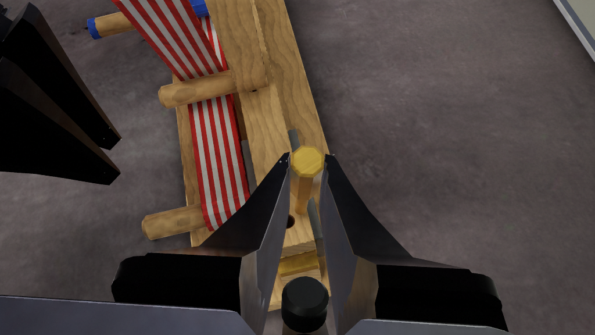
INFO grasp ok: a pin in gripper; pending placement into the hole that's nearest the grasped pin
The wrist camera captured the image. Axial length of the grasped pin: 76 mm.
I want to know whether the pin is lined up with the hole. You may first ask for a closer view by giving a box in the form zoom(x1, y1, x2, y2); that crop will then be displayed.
zoom(250, 150, 350, 250)
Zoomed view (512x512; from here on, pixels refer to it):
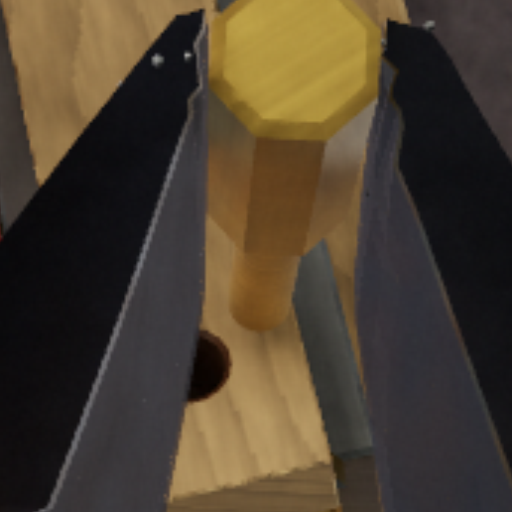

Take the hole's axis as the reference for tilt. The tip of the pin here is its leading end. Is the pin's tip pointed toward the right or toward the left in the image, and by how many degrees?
Toward the left, 4°

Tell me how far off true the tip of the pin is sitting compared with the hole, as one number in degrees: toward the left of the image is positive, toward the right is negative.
4°

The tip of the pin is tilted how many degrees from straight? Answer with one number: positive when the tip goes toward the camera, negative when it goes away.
-14°

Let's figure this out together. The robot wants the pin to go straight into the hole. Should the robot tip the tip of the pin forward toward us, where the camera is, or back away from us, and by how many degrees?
Forward toward us, 14 degrees.

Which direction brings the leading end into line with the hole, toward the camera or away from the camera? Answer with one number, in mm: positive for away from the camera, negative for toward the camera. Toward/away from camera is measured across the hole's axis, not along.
-3.6

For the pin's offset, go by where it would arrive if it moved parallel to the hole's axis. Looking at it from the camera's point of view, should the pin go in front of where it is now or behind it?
front
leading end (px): (258, 304)
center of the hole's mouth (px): (190, 364)
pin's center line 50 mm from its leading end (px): (280, 160)
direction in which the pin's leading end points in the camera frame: [-0.03, 0.30, 0.95]
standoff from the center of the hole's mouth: 1.9 mm
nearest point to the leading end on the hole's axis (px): (188, 356)
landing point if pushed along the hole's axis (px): (260, 312)
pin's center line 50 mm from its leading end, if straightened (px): (202, 31)
